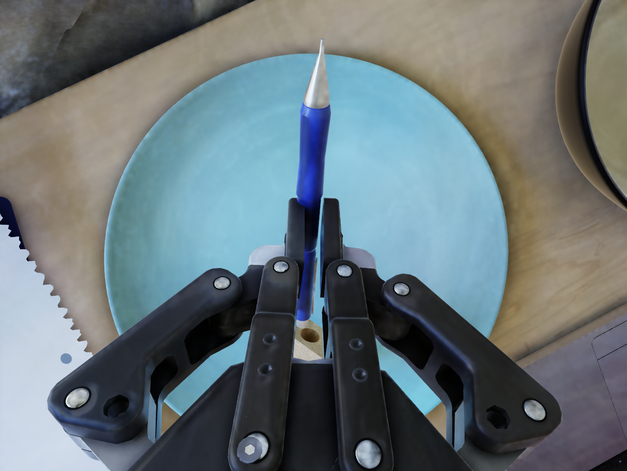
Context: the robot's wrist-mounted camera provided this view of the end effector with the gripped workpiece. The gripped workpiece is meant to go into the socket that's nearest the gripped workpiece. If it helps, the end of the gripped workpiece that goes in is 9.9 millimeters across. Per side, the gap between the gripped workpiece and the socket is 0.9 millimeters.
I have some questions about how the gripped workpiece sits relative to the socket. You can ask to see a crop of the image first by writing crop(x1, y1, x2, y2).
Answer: crop(250, 260, 350, 360)
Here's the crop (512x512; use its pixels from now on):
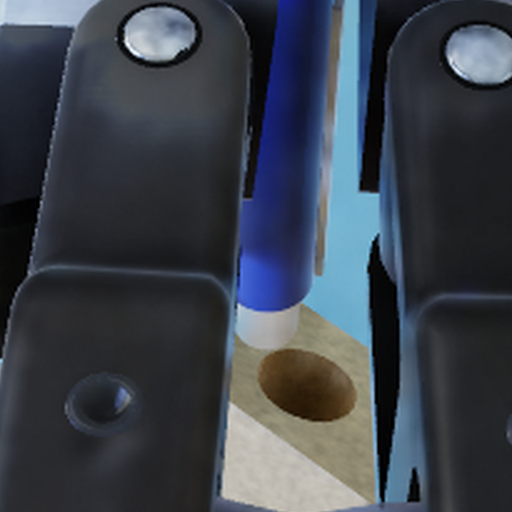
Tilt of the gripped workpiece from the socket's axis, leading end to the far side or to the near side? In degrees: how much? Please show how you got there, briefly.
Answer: If it were straight, the gripped workpiece would be seen about 53° from end-on
It's seen about 36° from end-on
Its tail end leans 53 - 36 = 17° to the near side, so its leading end points to the far side
Answer: Far side, 17°
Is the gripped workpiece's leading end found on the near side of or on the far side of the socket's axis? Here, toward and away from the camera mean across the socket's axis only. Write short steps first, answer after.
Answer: Leading end at (265, 327), socket at (307, 384)
Gap along the axis ≈ 11.1 mm
Pushed straight in, it lands at (237, 405)
Its miss has a component of 44.6 px to the near side
Scale that way ≈ 5.84 px/mm
Offset = 44.6 / 5.84 = 7.6 mm
Answer: Near side
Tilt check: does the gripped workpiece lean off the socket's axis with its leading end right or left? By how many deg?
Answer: Right, 9°
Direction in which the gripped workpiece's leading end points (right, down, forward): [-0.06, 0.75, 0.66]
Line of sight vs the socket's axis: 52°
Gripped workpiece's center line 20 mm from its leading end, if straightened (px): (318, 178)
